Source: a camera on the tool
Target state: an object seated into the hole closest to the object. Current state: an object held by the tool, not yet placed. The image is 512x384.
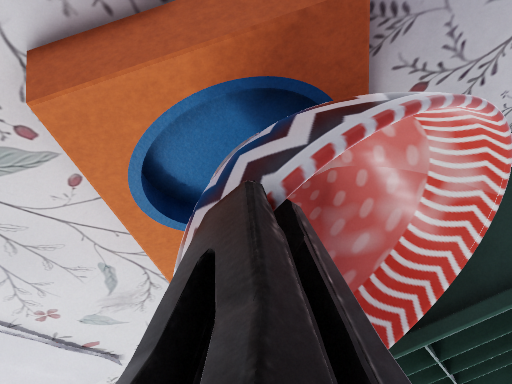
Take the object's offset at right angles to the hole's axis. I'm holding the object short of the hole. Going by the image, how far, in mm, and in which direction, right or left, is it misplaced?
5.3 mm, right
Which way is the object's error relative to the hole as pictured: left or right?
Right
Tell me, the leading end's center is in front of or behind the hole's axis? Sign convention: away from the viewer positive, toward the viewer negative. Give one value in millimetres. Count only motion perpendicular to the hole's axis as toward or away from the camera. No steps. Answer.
-2.6
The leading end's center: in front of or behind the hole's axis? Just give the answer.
in front
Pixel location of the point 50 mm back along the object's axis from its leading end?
[358, 282]
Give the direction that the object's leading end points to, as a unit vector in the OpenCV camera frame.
[-0.53, -0.56, 0.63]
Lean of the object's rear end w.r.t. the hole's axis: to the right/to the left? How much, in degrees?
right, 18°
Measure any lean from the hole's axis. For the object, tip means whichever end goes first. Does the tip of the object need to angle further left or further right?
Further right
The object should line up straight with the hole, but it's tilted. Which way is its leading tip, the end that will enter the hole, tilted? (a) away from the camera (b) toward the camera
a
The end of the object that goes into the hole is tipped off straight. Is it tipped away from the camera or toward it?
away
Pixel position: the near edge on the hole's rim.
[214, 97]
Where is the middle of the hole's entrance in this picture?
[241, 167]
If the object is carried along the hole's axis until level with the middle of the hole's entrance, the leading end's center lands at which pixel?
[253, 158]
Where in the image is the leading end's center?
[264, 186]
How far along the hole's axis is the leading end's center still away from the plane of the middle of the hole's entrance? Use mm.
13.8 mm
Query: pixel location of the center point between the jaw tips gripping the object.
[254, 208]
